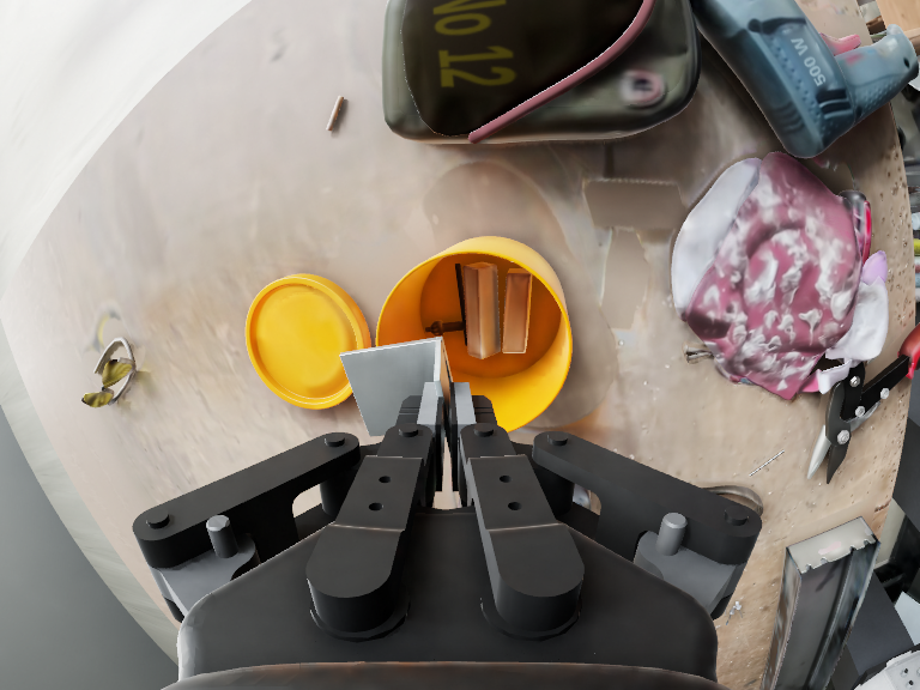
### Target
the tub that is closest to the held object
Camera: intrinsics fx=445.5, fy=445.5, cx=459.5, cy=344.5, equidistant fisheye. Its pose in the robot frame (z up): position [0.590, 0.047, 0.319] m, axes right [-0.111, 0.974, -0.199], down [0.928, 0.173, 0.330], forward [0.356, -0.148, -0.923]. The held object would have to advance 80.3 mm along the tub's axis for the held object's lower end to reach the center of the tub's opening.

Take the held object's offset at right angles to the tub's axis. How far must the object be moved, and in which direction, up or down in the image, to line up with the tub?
11.8 mm down
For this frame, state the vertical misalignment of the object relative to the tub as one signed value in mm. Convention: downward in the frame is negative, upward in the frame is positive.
+11.8 mm
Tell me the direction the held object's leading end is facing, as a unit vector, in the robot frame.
[-0.03, -0.21, -0.98]
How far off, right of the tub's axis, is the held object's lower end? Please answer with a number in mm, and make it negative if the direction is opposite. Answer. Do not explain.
-13.2
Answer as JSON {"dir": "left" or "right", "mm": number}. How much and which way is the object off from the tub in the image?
{"dir": "left", "mm": 13.2}
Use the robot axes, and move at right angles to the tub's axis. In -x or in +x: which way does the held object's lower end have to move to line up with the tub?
+x
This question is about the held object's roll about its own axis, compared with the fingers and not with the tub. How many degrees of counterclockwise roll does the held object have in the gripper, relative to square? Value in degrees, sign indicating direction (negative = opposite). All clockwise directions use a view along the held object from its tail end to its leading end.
12
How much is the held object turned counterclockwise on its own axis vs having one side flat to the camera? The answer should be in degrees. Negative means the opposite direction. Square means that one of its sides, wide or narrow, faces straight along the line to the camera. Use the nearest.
25
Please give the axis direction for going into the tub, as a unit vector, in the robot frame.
[0.00, 0.00, -1.00]
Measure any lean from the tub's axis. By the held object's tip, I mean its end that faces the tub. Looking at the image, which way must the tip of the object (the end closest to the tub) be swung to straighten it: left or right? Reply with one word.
right
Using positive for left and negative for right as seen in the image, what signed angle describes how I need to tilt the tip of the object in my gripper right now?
-12°
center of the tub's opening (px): (471, 350)
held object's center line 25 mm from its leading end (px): (395, 423)
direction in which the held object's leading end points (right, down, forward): [-0.01, -0.39, 0.92]
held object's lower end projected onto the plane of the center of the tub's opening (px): (448, 329)
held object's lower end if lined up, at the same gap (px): (436, 418)
